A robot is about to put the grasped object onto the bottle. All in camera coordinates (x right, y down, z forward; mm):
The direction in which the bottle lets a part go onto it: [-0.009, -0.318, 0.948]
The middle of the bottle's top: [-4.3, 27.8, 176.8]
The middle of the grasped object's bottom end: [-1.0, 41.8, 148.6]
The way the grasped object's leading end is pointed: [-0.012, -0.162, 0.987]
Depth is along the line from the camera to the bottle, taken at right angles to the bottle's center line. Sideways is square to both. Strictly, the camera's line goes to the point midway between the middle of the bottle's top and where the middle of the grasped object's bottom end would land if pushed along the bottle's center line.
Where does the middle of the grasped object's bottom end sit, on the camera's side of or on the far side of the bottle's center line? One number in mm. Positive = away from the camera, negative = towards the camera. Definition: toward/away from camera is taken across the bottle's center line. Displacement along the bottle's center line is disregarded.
4
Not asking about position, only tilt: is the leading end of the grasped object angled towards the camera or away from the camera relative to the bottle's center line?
Away
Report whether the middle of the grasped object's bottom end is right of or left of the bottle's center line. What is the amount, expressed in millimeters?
Right, 3 mm
